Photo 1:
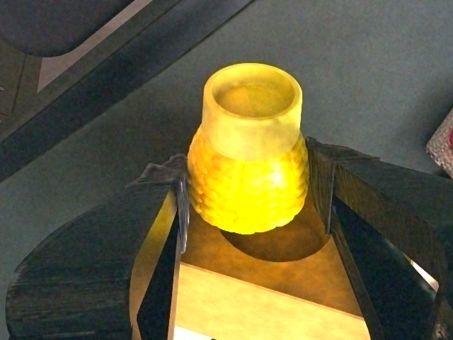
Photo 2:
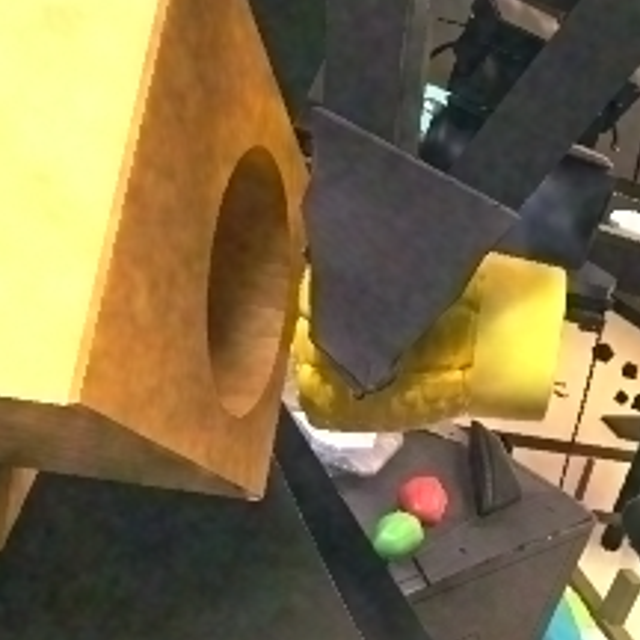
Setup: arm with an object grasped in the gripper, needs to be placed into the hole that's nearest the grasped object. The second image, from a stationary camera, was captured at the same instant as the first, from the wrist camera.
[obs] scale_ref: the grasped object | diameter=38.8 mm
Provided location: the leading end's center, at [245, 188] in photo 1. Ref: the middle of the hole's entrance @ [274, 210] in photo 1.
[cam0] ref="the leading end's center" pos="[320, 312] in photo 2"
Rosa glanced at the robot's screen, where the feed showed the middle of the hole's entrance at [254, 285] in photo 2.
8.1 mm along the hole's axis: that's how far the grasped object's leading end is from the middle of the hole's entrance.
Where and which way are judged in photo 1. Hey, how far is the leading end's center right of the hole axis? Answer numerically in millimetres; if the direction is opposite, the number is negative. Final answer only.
-10.1
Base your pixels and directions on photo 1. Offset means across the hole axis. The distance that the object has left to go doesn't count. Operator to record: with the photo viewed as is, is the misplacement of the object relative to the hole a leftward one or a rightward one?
Leftward
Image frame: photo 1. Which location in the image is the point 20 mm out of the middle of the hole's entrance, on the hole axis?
[281, 168]
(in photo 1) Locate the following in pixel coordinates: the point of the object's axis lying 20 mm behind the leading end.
[249, 142]
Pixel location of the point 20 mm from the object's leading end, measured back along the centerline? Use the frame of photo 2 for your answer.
[441, 330]
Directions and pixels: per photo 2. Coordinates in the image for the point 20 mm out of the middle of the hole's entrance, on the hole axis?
[386, 306]
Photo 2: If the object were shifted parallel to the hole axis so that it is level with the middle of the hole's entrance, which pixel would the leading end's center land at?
[270, 304]
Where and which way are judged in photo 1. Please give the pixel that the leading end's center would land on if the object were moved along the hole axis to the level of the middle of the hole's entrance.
[244, 204]
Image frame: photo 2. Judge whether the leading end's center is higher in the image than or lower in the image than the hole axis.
Lower
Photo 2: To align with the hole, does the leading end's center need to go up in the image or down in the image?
Up
